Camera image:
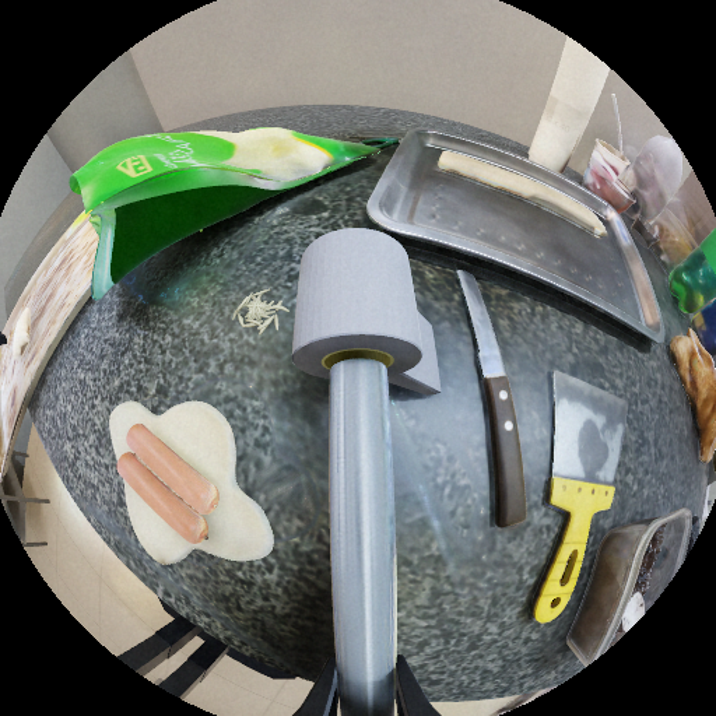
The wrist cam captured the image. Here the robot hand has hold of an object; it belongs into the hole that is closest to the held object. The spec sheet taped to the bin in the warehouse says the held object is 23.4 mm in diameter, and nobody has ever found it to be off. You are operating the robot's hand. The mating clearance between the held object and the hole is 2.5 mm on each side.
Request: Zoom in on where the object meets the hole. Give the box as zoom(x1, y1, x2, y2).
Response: zoom(250, 340, 520, 610)
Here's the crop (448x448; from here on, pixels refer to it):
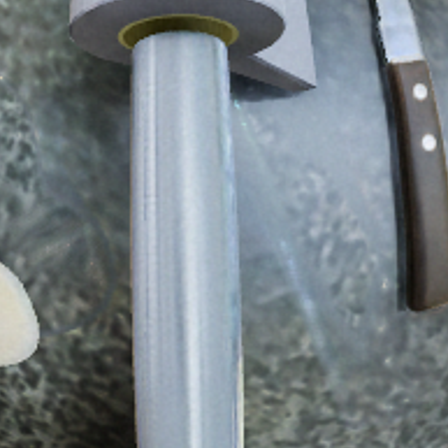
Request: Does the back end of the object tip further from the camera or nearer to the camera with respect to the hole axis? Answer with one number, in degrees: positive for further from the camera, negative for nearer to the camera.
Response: -5
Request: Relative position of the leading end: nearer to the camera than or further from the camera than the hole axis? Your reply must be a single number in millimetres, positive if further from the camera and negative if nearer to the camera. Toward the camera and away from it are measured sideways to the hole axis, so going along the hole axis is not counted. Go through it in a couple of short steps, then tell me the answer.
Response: Leading end at (179, 50), hole at (178, 38)
Gap along the axis ≈ 4.7 mm
Pushed straight in, it lands at (178, 33)
Its miss has a component of 4.8 px nearer to the camera
Scale that way ≈ 1.37 px/mm
Offset = 4.8 / 1.37 = 3.5 mm
So: -3.5
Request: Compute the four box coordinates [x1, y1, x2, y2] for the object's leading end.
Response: [132, 30, 226, 67]
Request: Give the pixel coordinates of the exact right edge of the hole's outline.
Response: (233, 36)
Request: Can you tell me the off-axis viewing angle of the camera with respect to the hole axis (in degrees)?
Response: 70 deg
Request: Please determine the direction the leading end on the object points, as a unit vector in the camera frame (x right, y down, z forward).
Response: [-0.02, -0.90, 0.44]
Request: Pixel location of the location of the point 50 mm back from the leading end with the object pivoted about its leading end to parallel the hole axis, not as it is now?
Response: (185, 258)
